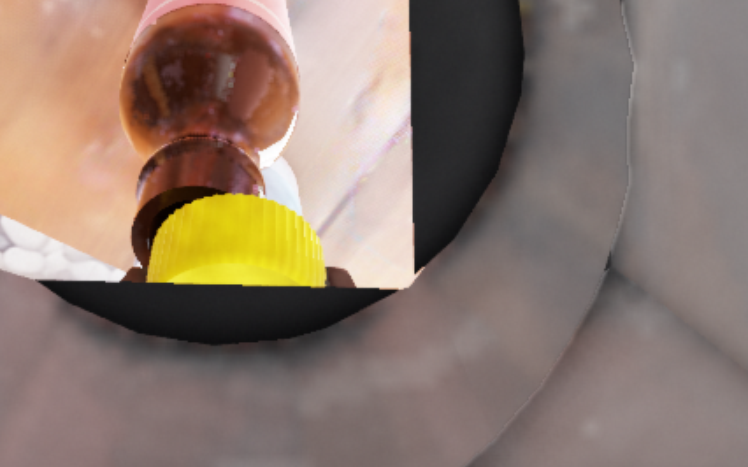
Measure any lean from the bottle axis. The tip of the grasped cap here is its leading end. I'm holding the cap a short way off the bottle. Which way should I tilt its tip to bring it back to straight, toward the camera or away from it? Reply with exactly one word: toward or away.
away
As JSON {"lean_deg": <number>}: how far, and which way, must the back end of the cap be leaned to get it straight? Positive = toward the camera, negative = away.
{"lean_deg": 5.8}
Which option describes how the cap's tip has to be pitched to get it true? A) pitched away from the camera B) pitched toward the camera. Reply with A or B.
A
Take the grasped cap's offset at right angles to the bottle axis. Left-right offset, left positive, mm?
-7.6 mm
